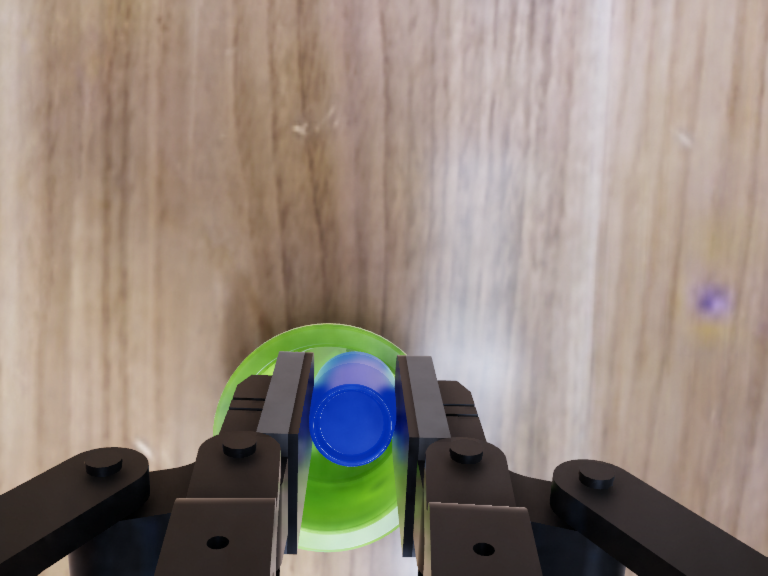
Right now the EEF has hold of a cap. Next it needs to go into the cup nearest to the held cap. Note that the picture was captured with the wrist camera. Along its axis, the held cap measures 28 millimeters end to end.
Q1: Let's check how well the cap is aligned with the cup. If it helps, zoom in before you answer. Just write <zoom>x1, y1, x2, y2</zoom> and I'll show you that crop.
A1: <zoom>60, 100, 520, 560</zoom>
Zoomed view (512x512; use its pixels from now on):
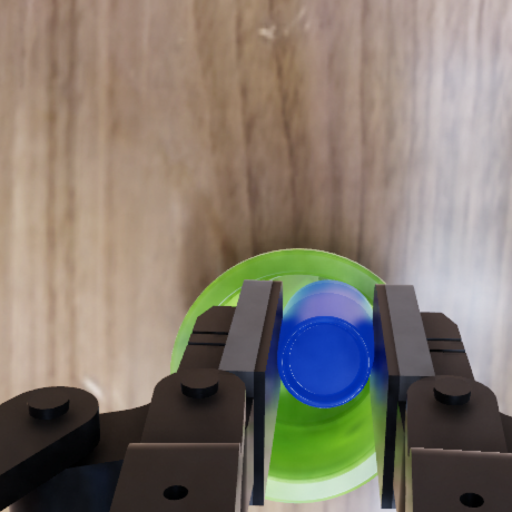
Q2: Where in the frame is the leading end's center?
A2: [328, 326]
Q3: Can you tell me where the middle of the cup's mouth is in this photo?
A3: [297, 377]
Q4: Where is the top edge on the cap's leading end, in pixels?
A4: [328, 279]
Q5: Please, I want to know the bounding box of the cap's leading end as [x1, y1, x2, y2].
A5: [281, 279, 375, 372]
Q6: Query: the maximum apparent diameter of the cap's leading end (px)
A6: 95 px
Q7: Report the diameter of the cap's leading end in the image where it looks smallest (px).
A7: 92 px
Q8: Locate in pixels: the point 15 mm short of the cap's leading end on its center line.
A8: [326, 344]
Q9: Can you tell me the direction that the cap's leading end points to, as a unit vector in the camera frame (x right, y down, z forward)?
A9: [-0.01, -0.09, 1.00]
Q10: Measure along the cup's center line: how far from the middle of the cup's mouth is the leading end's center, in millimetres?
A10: Hard to tell when looking along the axis: about 0 to 11 mm. A look from the side would settle it.
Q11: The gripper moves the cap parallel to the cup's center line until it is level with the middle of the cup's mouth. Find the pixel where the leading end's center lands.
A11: [328, 321]
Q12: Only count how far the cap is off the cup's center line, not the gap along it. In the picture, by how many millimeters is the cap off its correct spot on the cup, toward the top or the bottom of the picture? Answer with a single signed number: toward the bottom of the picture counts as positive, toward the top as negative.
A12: -11.3 mm
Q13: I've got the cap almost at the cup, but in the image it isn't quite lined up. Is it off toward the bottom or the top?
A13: top
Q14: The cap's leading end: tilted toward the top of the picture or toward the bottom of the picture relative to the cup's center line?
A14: Up
